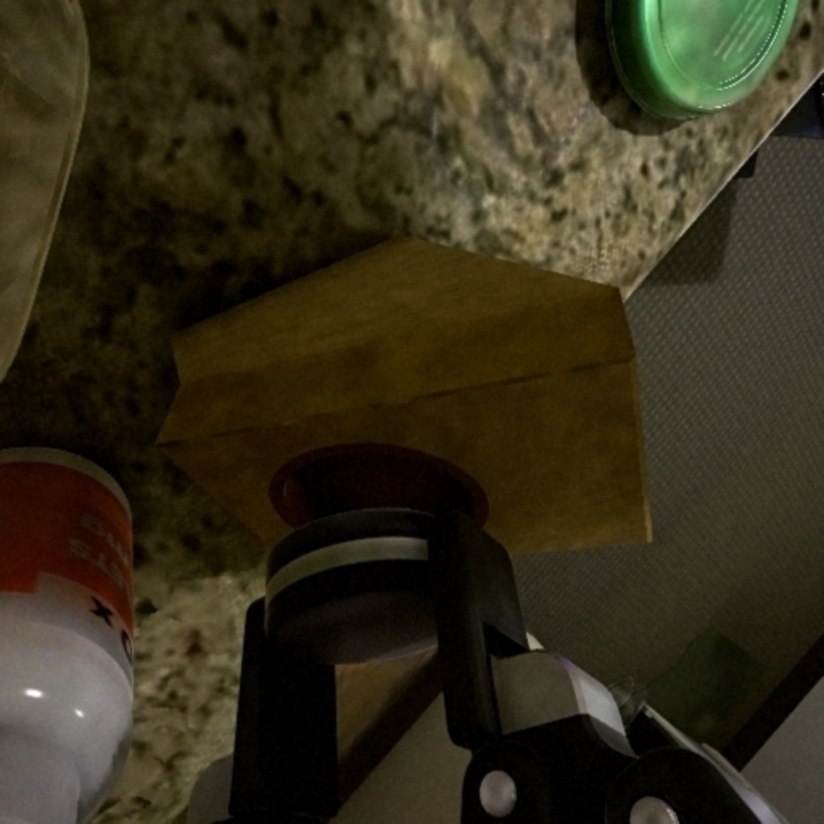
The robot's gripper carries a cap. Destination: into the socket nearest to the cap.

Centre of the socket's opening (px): (378, 508)
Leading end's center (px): (367, 558)
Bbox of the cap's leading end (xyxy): [266, 506, 463, 599]
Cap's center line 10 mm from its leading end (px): (372, 605)
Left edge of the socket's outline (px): (283, 497)
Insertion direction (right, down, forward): [0.06, -0.77, 0.63]
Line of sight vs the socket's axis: 60 degrees
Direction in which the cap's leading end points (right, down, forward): [-0.14, -0.76, 0.63]
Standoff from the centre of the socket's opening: 1.29 cm
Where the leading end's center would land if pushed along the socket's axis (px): (373, 503)
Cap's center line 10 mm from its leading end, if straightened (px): (361, 606)
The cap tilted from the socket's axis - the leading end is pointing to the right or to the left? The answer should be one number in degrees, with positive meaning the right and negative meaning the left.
-12
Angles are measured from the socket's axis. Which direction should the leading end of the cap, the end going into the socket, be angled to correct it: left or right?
right
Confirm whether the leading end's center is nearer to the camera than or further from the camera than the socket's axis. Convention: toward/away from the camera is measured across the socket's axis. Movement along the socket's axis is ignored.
Nearer
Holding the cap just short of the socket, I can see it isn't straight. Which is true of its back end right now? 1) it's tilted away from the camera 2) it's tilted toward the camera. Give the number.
2
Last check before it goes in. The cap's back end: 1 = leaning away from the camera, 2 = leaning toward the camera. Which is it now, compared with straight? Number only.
2
